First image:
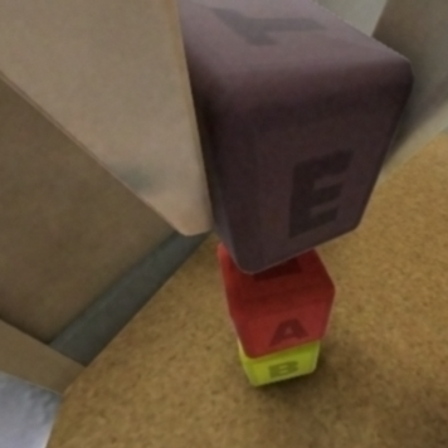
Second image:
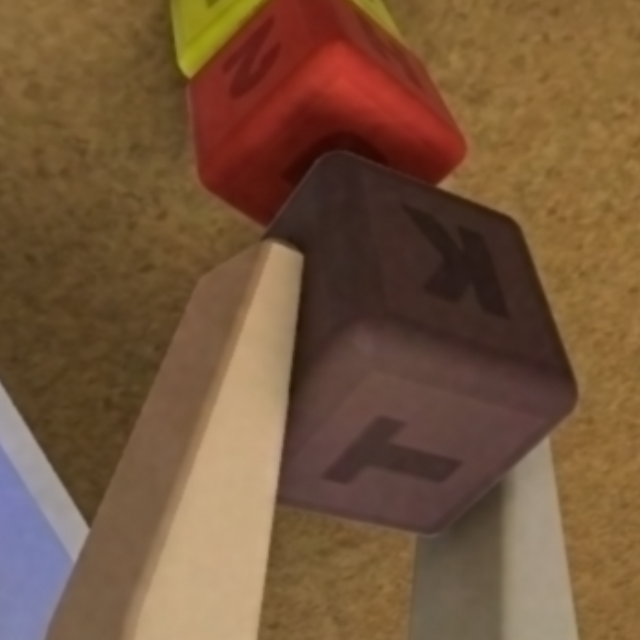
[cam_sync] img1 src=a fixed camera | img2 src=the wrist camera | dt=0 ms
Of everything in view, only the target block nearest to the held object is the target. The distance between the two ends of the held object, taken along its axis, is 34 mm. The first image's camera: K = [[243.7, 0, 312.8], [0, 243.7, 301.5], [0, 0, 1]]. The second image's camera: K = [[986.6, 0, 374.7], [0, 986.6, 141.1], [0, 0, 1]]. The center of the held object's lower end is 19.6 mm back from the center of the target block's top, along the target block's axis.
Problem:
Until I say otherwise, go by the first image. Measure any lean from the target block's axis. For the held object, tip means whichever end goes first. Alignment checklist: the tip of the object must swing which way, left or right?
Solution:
right
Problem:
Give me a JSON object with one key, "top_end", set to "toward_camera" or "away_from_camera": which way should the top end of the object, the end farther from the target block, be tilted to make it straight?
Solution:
{"top_end": "away_from_camera"}
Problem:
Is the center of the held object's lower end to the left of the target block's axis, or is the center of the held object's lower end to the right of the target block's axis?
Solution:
right
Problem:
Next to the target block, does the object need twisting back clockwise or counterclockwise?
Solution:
clockwise
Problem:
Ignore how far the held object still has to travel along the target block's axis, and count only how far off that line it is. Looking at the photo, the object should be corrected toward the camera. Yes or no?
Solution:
No
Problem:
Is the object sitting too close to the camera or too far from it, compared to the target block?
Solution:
Too close
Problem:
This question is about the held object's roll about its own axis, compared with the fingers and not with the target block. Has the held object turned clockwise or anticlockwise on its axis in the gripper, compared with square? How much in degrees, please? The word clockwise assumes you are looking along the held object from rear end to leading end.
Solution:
anticlockwise, 6 deg
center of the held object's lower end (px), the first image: (274, 211)
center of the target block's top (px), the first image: (273, 262)
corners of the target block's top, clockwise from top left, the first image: (217, 240), (304, 226), (336, 287), (231, 312)
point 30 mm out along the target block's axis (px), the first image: (265, 170)
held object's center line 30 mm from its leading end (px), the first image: (273, 62)
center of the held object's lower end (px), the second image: (366, 254)
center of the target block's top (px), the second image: (339, 172)
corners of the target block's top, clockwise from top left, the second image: (199, 186), (341, 47), (472, 158), (338, 278)
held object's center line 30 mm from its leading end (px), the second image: (398, 425)
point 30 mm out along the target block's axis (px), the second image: (381, 292)
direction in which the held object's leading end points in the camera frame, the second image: [-0.14, -0.63, 0.77]
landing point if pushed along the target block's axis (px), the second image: (341, 179)
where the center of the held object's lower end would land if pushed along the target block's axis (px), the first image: (278, 263)
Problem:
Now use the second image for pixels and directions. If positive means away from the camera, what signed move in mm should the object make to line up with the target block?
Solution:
-1.6 mm
